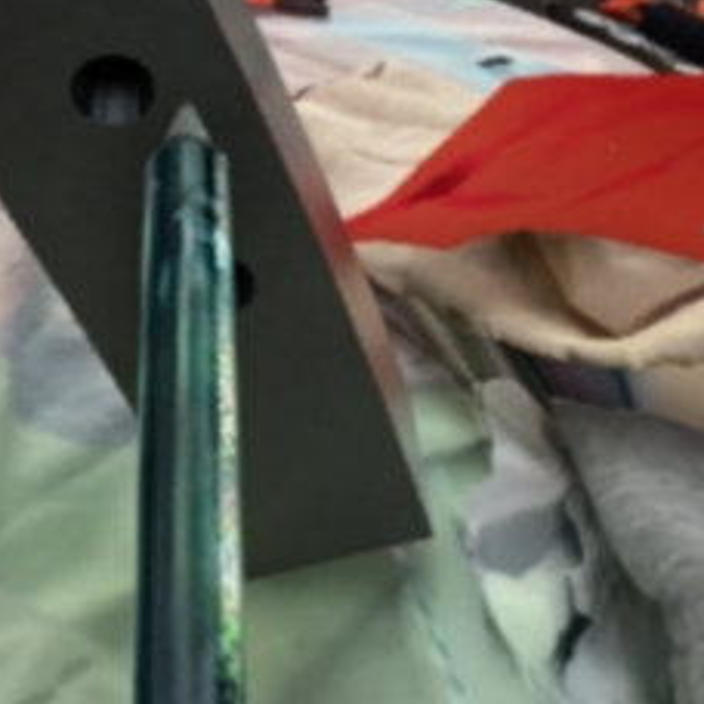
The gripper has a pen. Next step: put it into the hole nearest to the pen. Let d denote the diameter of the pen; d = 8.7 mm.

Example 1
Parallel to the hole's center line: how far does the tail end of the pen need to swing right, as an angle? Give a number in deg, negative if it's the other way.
-1
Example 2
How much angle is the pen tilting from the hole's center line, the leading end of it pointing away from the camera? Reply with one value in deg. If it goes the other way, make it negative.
-8
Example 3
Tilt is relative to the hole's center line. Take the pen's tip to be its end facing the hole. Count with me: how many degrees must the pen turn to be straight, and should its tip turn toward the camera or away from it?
8 degrees, away from the camera.
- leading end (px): [187, 103]
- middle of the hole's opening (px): [112, 90]
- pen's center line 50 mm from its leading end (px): [188, 381]
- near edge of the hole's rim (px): [114, 54]
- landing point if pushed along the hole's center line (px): [187, 86]
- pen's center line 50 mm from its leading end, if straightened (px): [182, 323]
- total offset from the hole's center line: 8.8 mm
